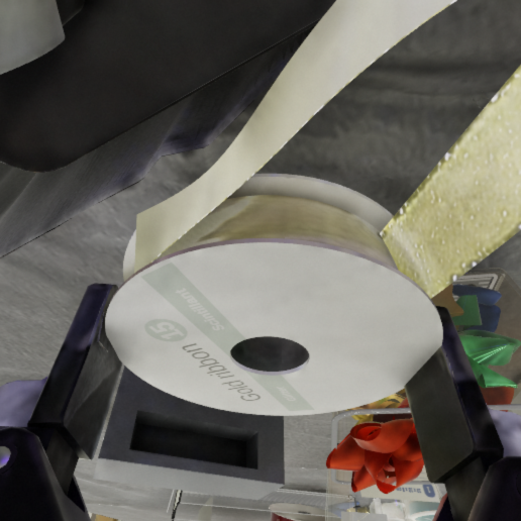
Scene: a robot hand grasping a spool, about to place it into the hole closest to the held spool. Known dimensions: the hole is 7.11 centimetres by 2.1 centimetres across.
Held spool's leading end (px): [221, 382]
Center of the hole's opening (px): [198, 439]
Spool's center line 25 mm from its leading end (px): [247, 350]
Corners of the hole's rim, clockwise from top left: [137, 410], [258, 431], [257, 469], [128, 449]
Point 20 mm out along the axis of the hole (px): [208, 427]
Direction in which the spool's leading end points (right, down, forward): [-0.38, 0.57, 0.73]
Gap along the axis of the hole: 89.8 mm
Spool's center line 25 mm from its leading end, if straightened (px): [246, 348]
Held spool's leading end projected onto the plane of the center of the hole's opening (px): [170, 454]

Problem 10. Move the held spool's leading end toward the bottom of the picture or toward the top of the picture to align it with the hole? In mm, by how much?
9.4 mm up

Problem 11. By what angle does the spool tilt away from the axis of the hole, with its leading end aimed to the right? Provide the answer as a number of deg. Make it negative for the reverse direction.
-0.8

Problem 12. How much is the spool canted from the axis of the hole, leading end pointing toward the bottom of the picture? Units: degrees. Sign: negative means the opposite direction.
-1.8

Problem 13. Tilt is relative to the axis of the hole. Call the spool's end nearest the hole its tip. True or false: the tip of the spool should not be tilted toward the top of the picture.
True
